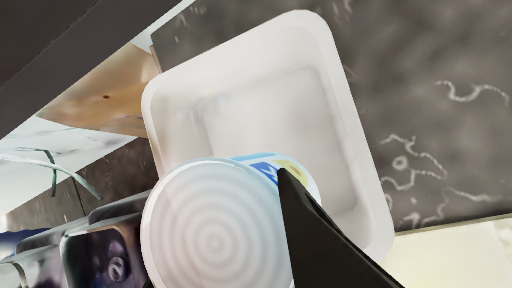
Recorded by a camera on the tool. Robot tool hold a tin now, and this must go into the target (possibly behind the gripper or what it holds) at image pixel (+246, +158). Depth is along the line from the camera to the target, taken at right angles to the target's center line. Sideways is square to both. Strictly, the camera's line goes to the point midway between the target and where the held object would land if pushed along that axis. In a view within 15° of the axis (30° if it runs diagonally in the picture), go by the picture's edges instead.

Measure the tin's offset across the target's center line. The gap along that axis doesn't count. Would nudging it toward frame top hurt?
No
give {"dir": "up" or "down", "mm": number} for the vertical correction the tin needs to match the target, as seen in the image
{"dir": "up", "mm": 35.2}
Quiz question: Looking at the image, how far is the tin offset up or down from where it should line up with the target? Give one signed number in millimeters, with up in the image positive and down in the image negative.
-35.2 mm
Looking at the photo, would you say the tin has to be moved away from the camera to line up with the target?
Yes
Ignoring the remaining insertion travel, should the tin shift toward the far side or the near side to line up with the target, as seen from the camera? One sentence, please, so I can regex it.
It should shift toward the far side.
